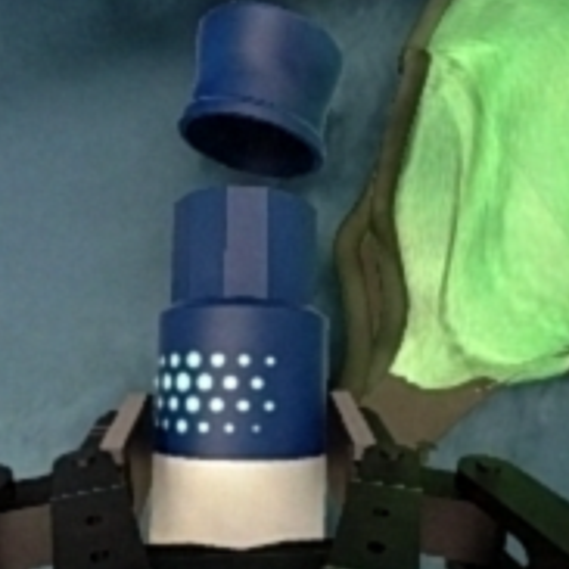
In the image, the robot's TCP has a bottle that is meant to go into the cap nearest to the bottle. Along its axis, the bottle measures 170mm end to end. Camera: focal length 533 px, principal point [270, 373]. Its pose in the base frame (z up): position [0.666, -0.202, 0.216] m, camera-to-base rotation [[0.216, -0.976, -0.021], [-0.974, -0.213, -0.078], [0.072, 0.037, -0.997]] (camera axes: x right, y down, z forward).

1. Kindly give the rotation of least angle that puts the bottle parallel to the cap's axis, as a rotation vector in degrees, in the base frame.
[0, -4, -11]

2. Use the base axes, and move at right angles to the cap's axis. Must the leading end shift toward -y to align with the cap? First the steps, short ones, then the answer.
Move to the right ≈ -2.4 mm, along [0.00, -1.00, -0.04]
Move further from the camera ≈ 17.7 mm, along [0.00, 0.04, -1.00]
y: -2.4 × -1.0 + 17.7 × 0.04 = 3.1 mm
So: No

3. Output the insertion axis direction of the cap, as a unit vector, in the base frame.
[1.00, 0.00, 0.00]

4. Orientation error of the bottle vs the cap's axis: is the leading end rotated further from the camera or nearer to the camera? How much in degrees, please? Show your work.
If it were straight, the bottle would be seen about 75° from end-on
It's seen about 71° from end-on
Its tail end leans 75 - 71 = 4° nearer to the camera, so its leading end points further from the camera
So: 4° further

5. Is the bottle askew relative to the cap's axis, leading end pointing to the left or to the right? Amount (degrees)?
11° left

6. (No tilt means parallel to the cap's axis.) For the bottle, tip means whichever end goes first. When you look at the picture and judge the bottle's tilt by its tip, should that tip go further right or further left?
The tip should go further right.
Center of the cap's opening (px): [250, 149]
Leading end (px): [245, 212]
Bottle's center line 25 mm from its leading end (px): [243, 297]
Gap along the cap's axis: 24.8 mm
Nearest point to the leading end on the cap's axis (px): [234, 224]
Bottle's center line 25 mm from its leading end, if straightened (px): [226, 296]
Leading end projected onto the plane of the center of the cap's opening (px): [263, 128]
